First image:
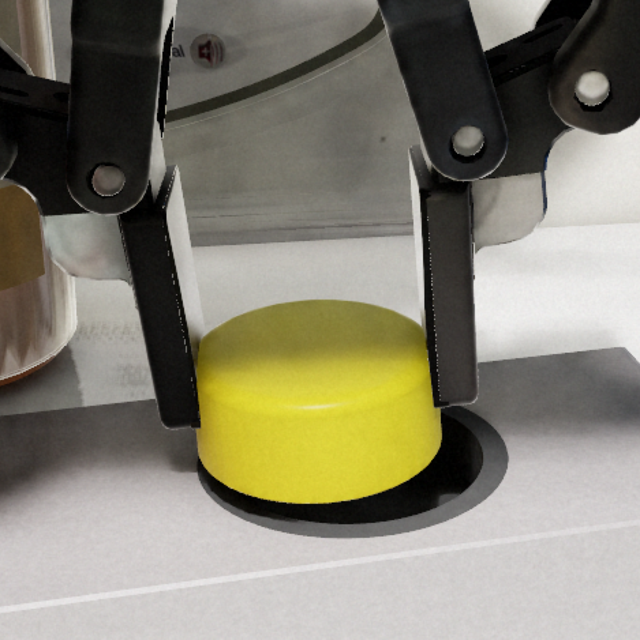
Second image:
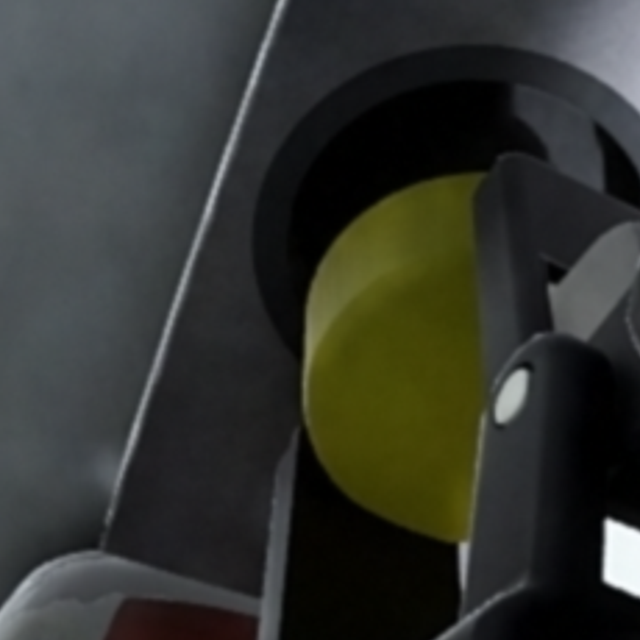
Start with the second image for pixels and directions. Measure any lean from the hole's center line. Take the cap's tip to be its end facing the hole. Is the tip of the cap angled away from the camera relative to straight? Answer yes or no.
no

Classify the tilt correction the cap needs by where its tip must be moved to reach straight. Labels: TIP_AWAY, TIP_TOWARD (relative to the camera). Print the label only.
TIP_AWAY

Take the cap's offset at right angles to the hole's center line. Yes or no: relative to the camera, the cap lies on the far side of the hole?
Yes
